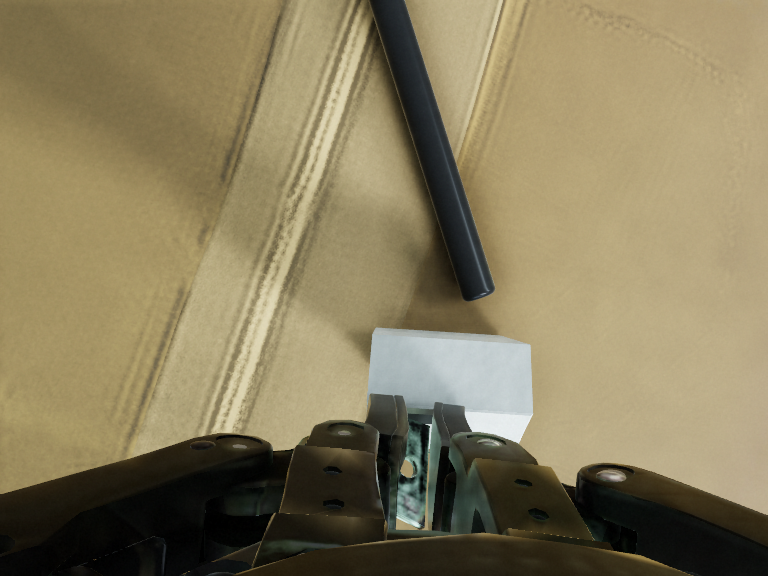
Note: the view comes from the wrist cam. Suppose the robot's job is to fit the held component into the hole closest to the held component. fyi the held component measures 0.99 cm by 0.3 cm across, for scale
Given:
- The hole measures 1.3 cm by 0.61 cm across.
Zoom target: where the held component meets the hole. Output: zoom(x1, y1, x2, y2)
zoom(330, 380, 520, 570)
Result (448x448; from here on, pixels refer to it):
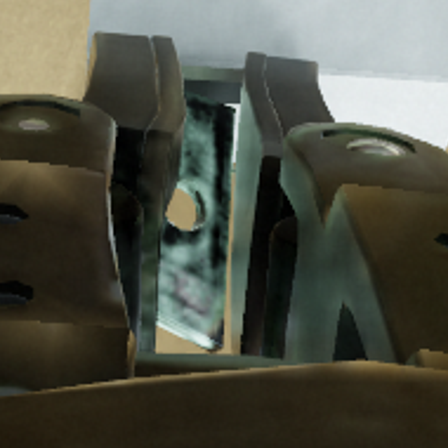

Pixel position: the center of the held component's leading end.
(189, 89)

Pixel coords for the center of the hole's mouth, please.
(186, 90)

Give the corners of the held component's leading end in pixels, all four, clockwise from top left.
(139, 84), (150, 75), (238, 94), (226, 103)

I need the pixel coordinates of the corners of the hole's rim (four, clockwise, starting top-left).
(125, 74), (250, 83), (246, 104), (124, 96)

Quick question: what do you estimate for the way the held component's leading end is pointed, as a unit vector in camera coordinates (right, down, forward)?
[0.07, -0.86, 0.50]

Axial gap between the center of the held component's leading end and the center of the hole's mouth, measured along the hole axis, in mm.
1 mm

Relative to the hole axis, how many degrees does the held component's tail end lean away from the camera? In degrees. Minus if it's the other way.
1

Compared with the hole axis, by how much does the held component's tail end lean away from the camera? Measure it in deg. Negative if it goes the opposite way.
1

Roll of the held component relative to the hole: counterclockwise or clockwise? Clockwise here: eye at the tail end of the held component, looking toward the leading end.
clockwise

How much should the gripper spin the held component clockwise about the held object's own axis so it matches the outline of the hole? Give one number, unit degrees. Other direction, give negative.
-21

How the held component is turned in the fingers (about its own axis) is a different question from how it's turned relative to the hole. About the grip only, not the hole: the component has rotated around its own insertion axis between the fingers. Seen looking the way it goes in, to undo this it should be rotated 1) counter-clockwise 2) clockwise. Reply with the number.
1

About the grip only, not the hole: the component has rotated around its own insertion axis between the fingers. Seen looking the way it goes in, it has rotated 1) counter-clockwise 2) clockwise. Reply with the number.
2

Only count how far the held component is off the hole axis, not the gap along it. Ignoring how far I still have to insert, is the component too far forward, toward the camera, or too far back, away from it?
It's too far forward.

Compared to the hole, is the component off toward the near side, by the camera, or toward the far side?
Toward the near side, 3 mm.
